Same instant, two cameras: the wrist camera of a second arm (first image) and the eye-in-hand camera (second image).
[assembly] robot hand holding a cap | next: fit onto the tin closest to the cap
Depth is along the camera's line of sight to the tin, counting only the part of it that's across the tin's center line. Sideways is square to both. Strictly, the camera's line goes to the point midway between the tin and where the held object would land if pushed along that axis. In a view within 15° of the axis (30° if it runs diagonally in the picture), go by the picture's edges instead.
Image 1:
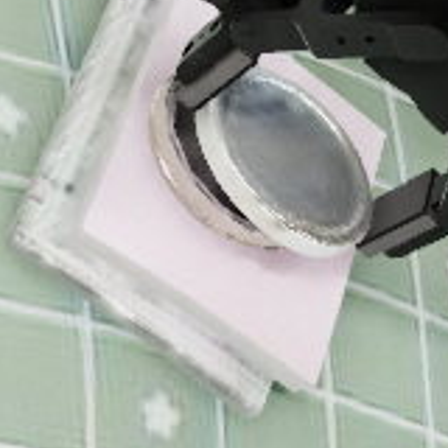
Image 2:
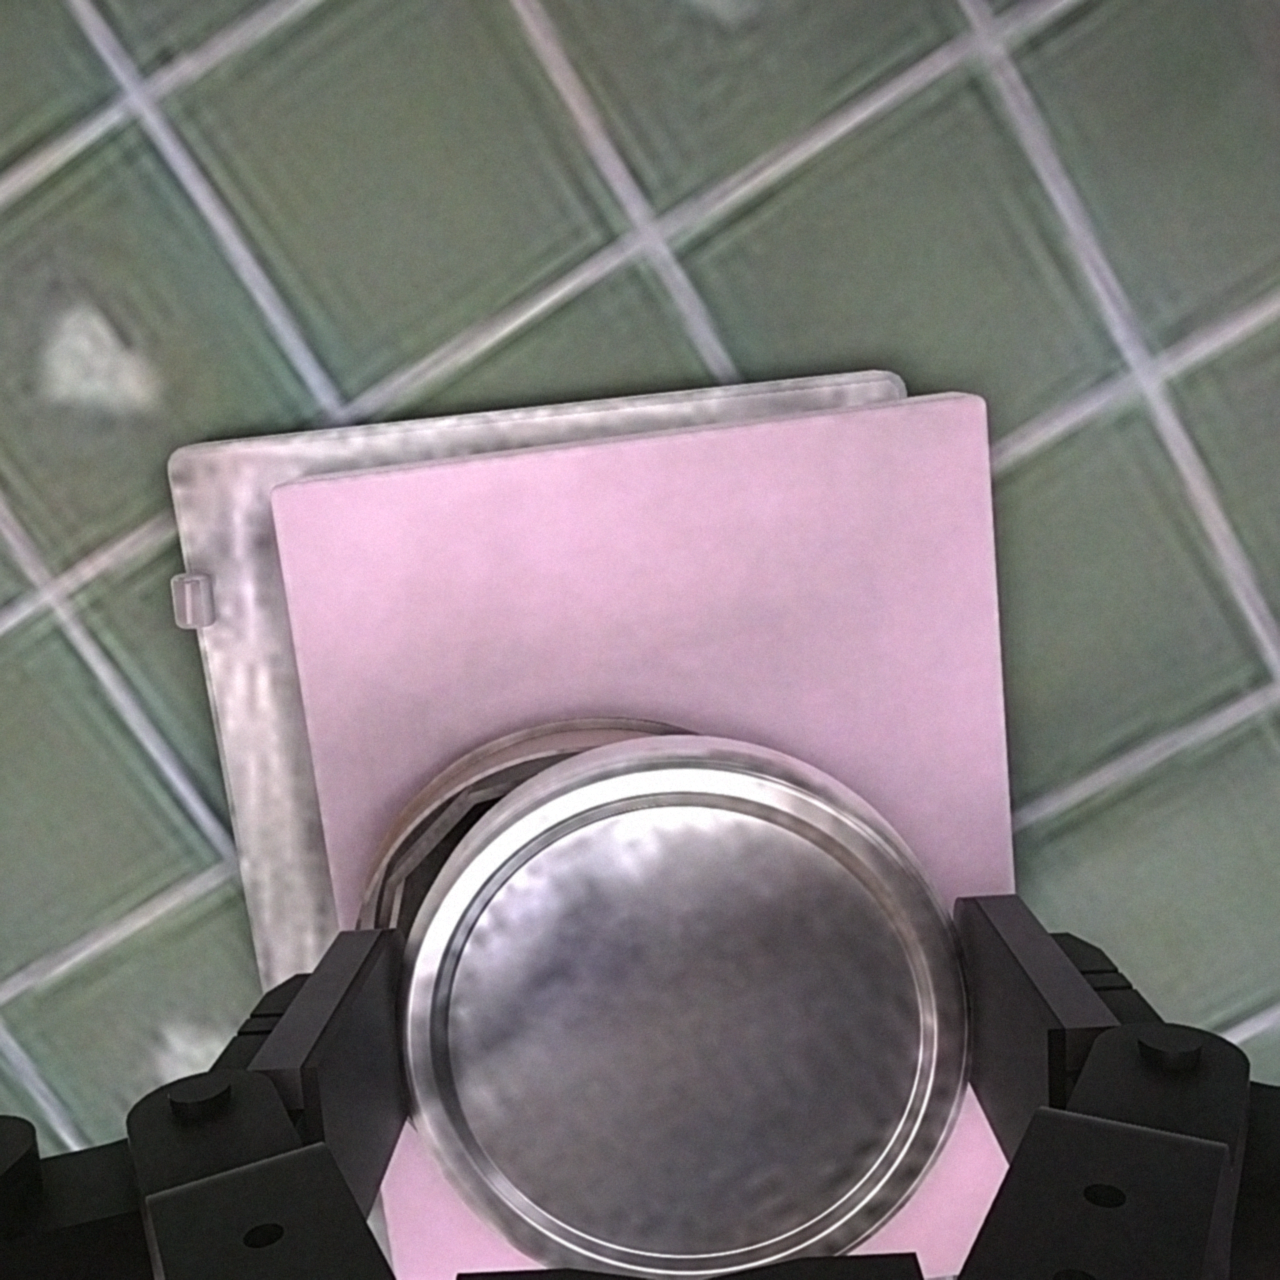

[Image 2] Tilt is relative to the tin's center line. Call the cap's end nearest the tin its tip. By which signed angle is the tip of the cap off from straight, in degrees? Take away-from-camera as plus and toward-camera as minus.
+6°
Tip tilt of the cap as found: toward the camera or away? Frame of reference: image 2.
As found, the tip is tilted 6° away from the camera.
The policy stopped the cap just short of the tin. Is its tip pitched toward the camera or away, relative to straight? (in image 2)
Its tip is pitched away from the camera.
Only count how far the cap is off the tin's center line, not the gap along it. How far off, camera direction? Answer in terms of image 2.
1.0 mm too close to the camera.
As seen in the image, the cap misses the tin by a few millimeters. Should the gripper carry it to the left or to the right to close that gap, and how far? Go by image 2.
To the left, 9.7 mm
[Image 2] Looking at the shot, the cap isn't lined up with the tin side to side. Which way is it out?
Right
